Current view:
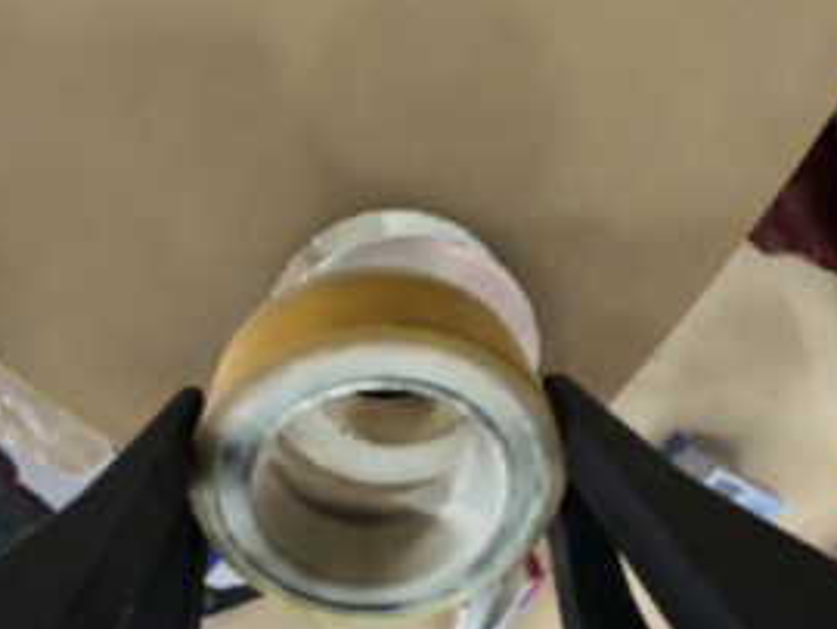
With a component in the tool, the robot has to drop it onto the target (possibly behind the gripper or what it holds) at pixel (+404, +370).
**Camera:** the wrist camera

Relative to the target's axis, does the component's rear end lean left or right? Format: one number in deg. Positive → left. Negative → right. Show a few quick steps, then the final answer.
Leading end at [373, 414]
20 mm back along its center line: [378, 487]
If it were straight, that would be at [387, 486]
The difference has a component of 8.6 px left
At about 7.32 px/mm, that's 8.6 / 7.32 = 1.2 mm
Its rear end leans asin(1.2 / 20) = 3° that way, so its leading end points right
So: 3
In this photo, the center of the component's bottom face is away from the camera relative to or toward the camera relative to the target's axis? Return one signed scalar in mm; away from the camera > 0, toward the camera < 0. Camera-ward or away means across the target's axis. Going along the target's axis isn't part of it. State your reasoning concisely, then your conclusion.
Leading end at [373, 414], target at [404, 370]
Gap along the axis ≈ 20.9 mm
Pushed straight on, it lands at [362, 358]
Its miss has a component of 22.0 px toward the camera
Scale that way ≈ 4.67 px/mm
Offset = 22.0 / 4.67 = 4.7 mm
So: -4.7
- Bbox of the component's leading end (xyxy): [214, 264, 531, 535]
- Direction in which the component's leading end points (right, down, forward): [0.02, -0.20, 0.98]
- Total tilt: 3°
